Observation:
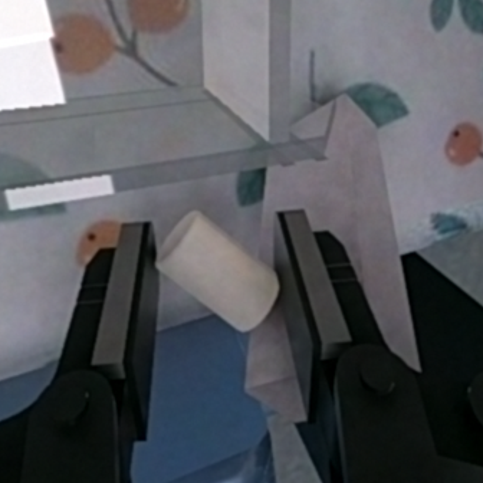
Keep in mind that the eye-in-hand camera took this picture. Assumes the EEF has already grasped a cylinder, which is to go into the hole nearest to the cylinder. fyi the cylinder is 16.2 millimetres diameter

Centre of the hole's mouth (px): [295, 299]
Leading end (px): [258, 301]
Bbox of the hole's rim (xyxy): [269, 267, 322, 334]
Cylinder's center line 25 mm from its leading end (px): [181, 241]
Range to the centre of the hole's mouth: 13.3 cm
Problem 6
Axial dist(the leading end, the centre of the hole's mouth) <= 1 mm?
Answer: No
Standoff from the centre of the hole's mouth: 9 mm
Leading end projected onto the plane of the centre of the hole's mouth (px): [283, 319]
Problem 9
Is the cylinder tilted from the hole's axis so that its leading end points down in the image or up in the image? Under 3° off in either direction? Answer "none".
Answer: none
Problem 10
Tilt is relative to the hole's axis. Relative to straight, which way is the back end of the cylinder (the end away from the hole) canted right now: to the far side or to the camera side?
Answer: Far side
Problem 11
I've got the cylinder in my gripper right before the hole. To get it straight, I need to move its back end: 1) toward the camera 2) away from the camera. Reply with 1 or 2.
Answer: 1
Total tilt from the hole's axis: 14°
